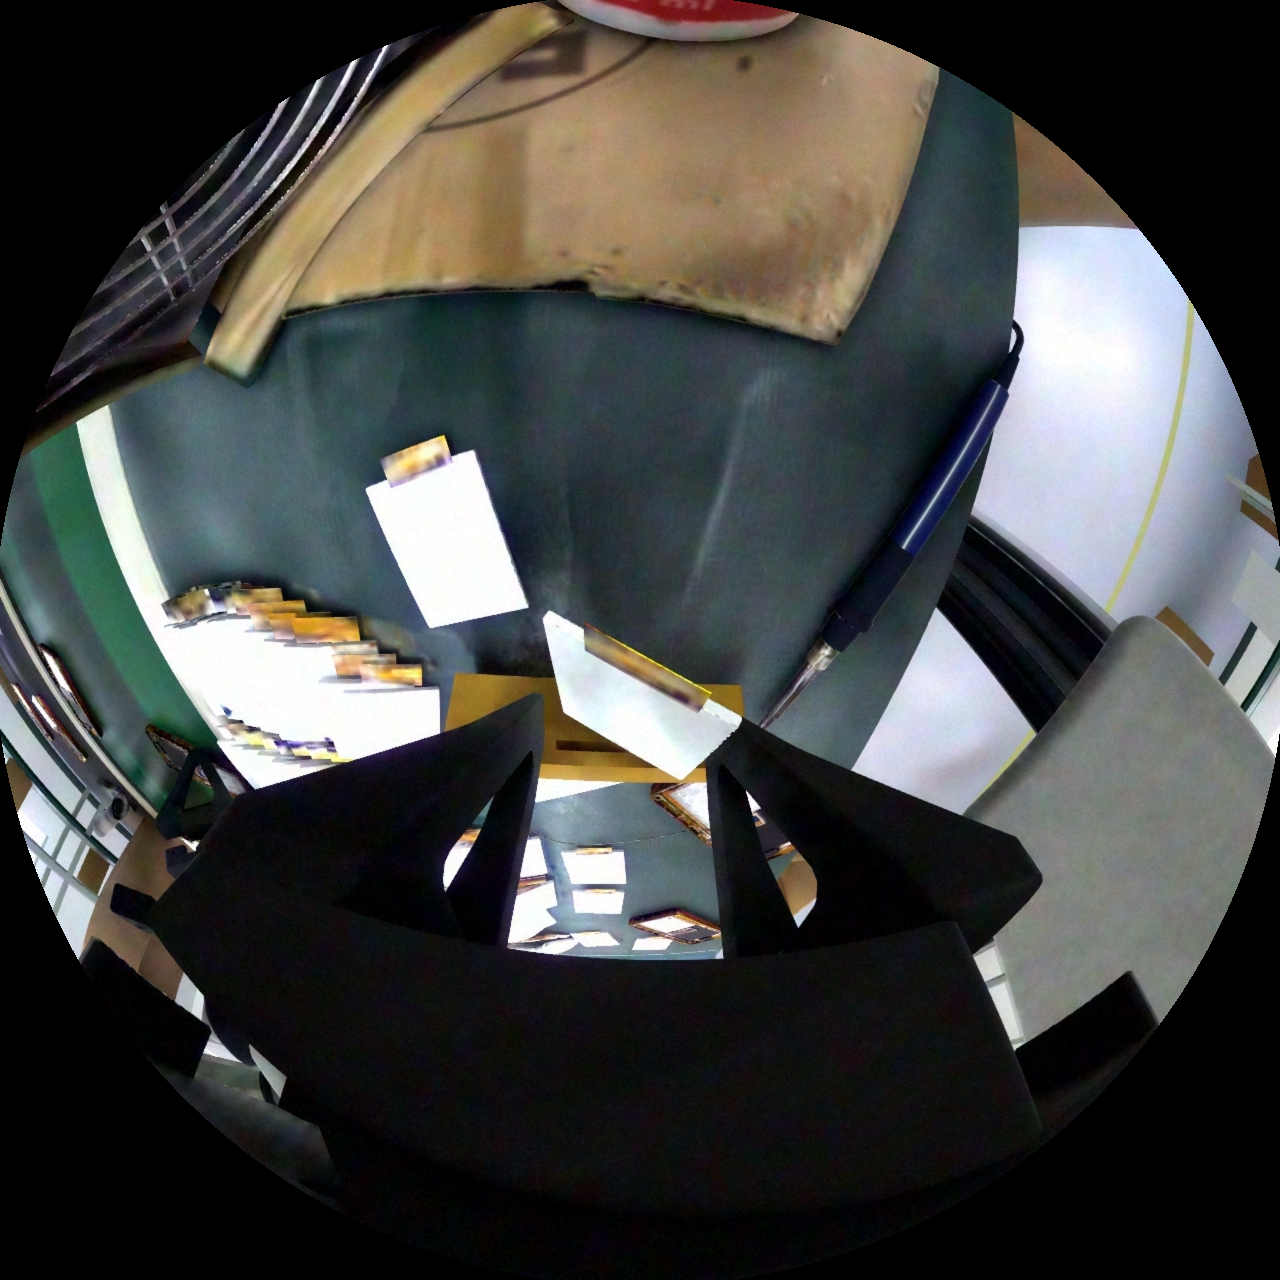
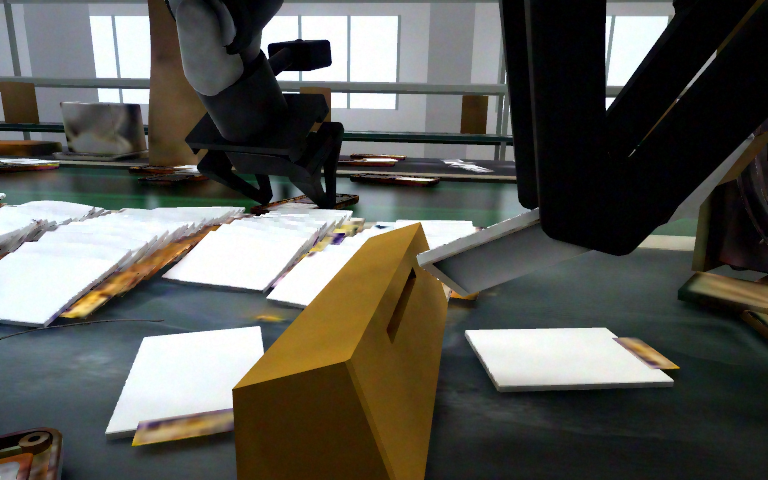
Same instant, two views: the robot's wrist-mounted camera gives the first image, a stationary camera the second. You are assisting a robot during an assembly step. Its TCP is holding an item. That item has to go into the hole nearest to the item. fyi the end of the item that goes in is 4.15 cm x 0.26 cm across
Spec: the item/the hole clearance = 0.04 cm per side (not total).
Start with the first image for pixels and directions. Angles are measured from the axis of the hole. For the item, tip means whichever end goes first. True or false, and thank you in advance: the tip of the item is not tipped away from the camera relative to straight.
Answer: False
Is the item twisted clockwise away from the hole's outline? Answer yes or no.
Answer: Yes
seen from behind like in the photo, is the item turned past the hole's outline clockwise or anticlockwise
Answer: clockwise
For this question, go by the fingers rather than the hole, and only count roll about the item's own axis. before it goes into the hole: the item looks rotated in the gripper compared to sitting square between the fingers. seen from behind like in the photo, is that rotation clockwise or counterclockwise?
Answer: clockwise
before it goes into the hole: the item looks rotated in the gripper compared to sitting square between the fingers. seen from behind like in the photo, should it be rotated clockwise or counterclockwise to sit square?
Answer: counterclockwise
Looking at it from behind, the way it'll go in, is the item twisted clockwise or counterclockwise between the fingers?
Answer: clockwise
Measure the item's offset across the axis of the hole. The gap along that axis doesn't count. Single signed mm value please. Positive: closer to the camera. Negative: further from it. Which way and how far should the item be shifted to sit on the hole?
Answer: -1.9
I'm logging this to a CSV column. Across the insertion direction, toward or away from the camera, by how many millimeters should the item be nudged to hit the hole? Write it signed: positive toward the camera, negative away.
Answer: -1.9
